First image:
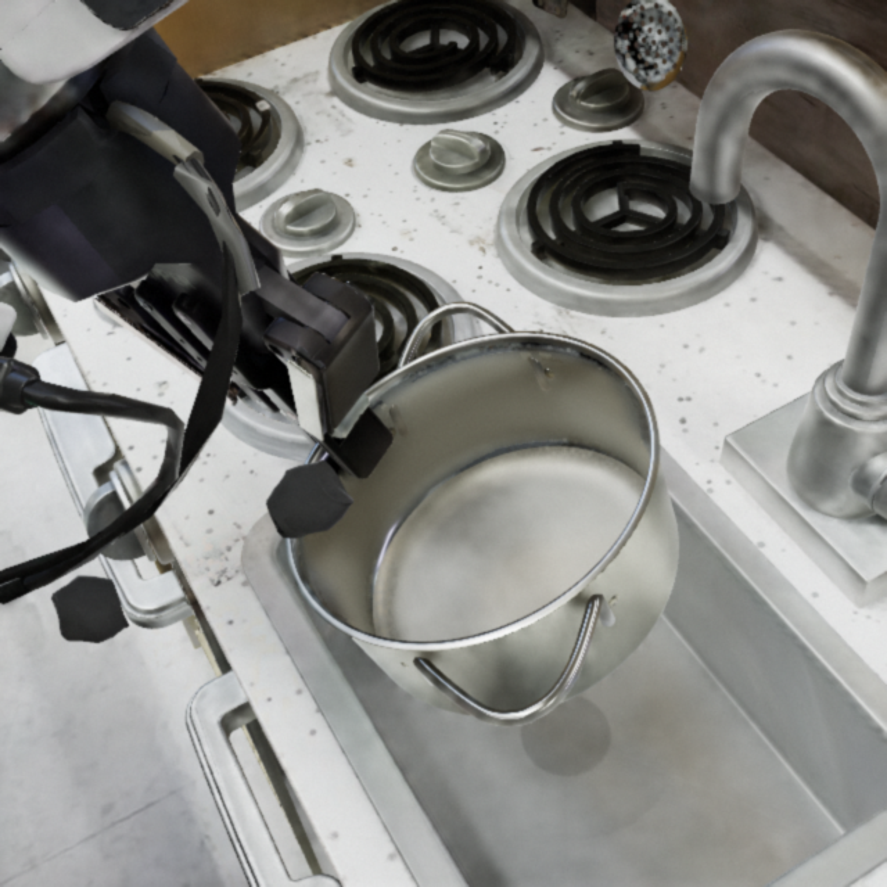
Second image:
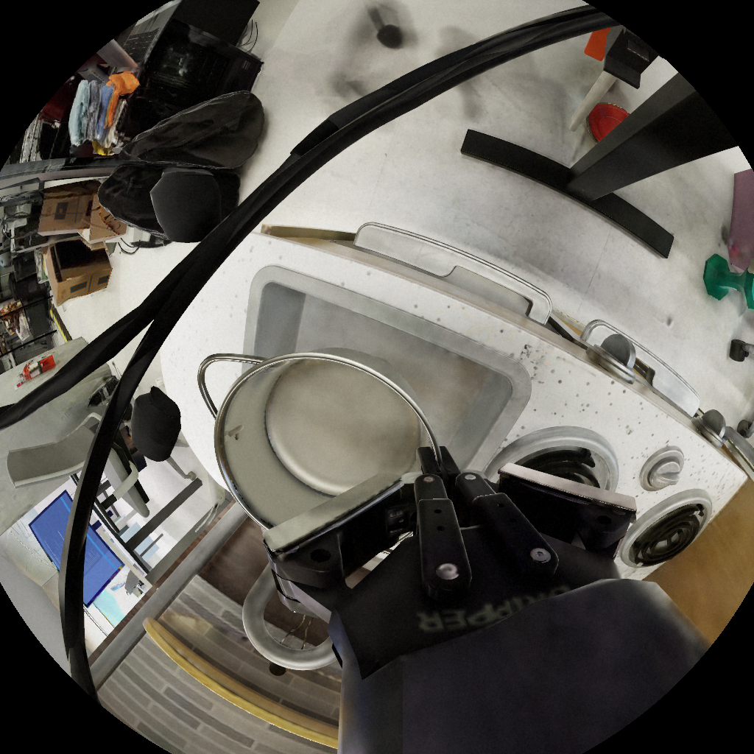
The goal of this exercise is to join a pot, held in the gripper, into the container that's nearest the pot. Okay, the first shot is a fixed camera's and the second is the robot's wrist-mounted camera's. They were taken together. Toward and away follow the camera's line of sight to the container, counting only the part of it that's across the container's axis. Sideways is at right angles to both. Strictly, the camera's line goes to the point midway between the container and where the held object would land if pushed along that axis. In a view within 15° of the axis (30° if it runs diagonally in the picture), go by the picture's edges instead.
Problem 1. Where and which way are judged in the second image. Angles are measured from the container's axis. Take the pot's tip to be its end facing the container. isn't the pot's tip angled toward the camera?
no
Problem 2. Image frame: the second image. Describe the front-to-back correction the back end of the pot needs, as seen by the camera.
Leaning away from the camera
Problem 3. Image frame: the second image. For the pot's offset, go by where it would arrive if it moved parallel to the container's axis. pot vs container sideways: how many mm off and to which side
4 mm, right
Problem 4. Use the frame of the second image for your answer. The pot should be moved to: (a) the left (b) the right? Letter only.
a
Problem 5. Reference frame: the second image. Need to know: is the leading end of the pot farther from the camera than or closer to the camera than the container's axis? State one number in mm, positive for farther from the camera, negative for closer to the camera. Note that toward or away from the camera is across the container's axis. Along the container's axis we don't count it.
-14
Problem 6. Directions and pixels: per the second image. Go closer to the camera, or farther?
Farther.
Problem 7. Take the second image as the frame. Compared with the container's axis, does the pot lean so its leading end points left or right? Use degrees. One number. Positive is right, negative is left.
-4.7
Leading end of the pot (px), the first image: [521, 578]
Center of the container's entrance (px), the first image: [563, 649]
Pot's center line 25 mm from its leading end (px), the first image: [498, 539]
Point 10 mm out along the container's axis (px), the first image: [563, 635]
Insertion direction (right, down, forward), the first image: [0.09, 0.65, 0.75]
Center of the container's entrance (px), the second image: [353, 404]
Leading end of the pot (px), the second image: [341, 428]
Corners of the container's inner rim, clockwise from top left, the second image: [262, 278], [518, 382], [435, 509], [248, 416]
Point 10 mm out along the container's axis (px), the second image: [349, 410]
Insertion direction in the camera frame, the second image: [0.32, -0.39, 0.86]
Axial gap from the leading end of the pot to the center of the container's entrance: 49 mm
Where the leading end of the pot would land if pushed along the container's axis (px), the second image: [365, 397]
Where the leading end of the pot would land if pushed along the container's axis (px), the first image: [526, 648]
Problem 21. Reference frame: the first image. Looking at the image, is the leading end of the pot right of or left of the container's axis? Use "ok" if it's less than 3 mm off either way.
Left
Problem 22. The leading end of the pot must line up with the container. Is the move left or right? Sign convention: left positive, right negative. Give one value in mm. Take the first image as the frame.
-15
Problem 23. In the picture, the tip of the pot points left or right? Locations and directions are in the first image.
right
